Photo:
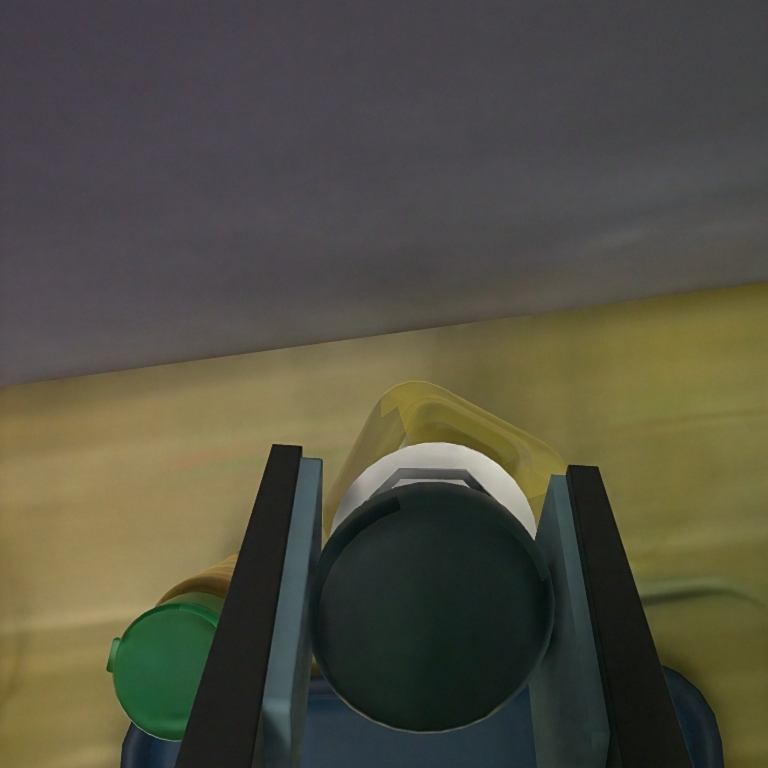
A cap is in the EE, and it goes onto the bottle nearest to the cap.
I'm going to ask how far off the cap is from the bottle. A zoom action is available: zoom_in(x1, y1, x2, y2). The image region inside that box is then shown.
zoom_in(140, 328, 580, 768)
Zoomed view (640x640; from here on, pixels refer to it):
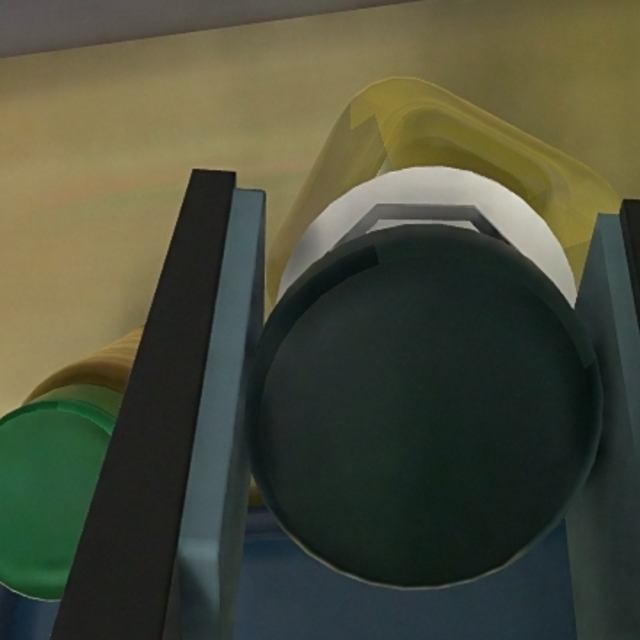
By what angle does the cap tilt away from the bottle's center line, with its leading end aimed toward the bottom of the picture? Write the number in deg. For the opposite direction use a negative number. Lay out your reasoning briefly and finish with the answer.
Leading end at x=418, y=391
10 mm back along its center line: x=425, y=423
If it were straight, that would be at x=414, y=414
The difference has a component of 9.1 px toward the bottom of the picture
At about 11.79 px/mm, that's 9.1 / 11.79 = 0.8 mm
Its back end leans asin(0.8 / 10) = 5° that way, so its leading end points toward the top of the picture
Final answer: -5
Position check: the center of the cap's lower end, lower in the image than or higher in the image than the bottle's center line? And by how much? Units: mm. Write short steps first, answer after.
Leading end at x=418, y=391, bottle at x=423, y=328
Gap along the axis ≈ 11.6 mm
Pushed straight on, it lands at x=422, y=369
Its miss has a component of 41.1 px toward the bottom of the picture
Scale that way ≈ 9.8 px/mm
Offset = 41.1 / 9.8 = 4.2 mm
Final answer: 4.2 mm lower
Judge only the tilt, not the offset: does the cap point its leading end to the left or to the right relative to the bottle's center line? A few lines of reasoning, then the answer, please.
Leading end at x=418, y=391
10 mm back along its center line: x=425, y=423
If it were straight, that would be at x=414, y=414
The difference has a component of 10.5 px to the right
At about 11.66 px/mm, that's 10.5 / 11.66 = 0.9 mm
Its back end leans asin(0.9 / 10) = 5° that way, so its leading end points to the left
Final answer: left
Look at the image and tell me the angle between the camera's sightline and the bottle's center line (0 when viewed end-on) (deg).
8
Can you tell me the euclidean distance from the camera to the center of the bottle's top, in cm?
13.3 cm
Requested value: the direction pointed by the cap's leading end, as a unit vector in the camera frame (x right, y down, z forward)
[0.00, -0.03, 1.00]
